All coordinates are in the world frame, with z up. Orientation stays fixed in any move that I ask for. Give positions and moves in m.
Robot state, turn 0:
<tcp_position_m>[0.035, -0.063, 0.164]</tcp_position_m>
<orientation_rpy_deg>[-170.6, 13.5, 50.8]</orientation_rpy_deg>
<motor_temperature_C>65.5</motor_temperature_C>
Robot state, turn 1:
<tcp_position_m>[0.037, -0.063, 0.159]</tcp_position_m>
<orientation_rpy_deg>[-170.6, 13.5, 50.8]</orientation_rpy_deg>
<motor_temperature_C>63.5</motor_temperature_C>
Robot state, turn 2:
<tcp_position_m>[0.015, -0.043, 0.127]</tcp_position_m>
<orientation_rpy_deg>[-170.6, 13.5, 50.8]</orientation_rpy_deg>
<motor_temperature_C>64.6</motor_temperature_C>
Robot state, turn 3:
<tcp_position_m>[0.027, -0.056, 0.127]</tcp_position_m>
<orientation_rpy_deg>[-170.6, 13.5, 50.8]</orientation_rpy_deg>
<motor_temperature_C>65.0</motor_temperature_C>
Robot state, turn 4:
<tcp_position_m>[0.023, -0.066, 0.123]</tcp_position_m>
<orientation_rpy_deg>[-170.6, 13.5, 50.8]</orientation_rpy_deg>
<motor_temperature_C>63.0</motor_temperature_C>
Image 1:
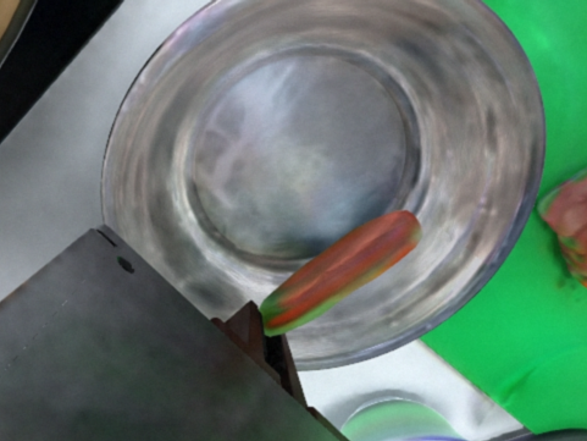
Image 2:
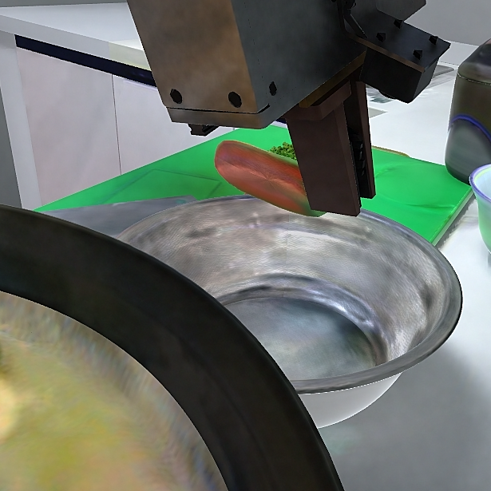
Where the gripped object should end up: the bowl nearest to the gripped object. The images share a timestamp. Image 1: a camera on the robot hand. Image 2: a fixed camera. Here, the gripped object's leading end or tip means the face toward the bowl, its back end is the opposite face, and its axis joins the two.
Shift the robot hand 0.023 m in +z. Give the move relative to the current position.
[0.000, 0.000, 0.023]
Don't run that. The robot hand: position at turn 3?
[0.027, -0.056, 0.127]
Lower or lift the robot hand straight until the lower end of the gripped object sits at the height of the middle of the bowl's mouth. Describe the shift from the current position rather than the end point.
[0.000, 0.000, -0.048]
